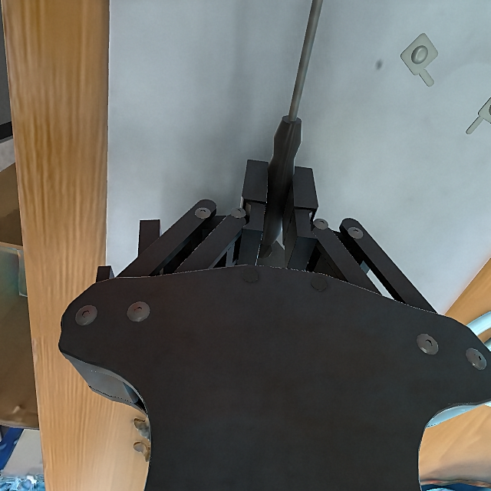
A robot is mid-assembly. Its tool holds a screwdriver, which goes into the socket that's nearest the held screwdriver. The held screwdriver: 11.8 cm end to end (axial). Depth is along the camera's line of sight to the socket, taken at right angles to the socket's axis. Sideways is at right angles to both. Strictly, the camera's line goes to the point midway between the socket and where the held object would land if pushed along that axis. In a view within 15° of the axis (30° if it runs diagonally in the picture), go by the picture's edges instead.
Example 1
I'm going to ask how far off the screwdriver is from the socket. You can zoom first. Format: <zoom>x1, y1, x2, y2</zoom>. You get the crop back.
<zoom>230, 170, 340, 280</zoom>
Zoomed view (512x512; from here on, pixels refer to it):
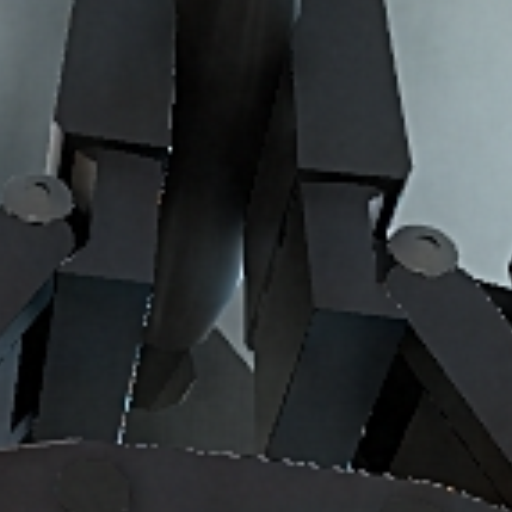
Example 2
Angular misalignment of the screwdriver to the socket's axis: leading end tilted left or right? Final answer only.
Right
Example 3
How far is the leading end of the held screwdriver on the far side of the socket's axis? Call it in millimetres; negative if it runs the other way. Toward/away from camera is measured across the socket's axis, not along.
4.6
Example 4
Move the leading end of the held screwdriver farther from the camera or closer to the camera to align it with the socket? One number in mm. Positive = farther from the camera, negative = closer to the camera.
-4.6
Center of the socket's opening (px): (126, 351)
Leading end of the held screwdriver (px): (165, 325)
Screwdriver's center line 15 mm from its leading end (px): (194, 191)
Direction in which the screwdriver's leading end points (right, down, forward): [-0.11, 0.70, 0.71]
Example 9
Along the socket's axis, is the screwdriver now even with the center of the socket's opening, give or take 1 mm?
Yes
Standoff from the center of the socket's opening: 0.7 mm
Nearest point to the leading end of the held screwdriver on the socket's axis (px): (130, 345)
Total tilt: 15°
